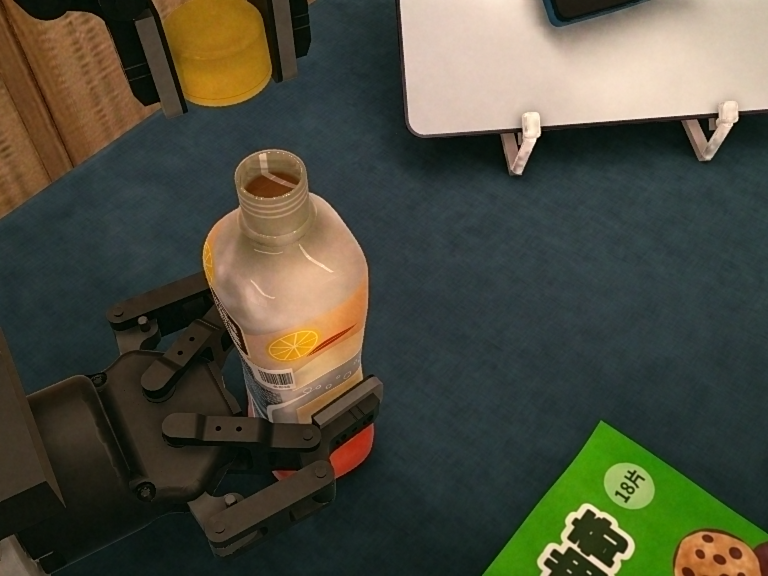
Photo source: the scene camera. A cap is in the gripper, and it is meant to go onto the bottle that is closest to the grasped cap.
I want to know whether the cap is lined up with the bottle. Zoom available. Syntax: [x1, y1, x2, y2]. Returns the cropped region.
[130, 0, 380, 250]
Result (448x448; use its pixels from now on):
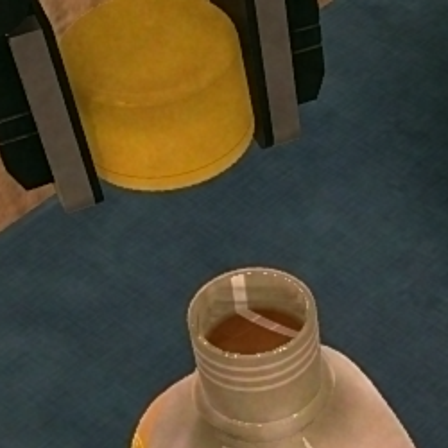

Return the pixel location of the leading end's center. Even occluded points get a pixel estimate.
[166, 133]

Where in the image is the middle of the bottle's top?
[251, 312]

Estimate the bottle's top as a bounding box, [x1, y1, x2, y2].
[187, 266, 315, 360]

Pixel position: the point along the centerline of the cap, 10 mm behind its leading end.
[155, 85]

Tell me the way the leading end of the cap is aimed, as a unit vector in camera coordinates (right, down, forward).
[0.03, 0.60, 0.80]

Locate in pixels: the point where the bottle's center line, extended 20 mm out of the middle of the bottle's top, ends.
[240, 238]

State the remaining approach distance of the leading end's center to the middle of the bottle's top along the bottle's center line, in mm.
45.6 mm

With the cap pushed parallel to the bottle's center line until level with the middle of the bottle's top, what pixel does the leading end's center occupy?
[202, 315]

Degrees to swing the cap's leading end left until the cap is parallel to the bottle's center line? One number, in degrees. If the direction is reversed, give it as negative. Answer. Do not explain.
1.8

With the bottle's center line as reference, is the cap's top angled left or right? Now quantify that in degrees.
1.8° left

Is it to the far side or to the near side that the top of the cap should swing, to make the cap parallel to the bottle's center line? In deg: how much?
1.2° to the near side

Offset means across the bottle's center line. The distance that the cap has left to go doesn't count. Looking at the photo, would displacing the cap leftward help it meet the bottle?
No

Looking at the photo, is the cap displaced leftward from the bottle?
Yes
